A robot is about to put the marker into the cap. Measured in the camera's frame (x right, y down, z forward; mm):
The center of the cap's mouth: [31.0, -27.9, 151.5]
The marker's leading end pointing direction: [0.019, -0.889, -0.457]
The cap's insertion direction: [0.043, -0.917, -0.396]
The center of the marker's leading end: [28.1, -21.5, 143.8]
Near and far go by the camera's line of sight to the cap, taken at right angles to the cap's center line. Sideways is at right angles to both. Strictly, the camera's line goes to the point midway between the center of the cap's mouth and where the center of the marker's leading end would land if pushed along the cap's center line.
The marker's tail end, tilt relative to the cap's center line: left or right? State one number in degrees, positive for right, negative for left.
0.5
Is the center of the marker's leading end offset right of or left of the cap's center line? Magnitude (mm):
Left, 0.7 mm
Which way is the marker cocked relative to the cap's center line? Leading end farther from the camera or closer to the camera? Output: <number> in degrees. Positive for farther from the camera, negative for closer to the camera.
-4.1
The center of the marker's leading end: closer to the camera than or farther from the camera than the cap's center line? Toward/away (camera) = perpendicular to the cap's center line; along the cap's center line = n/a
Closer
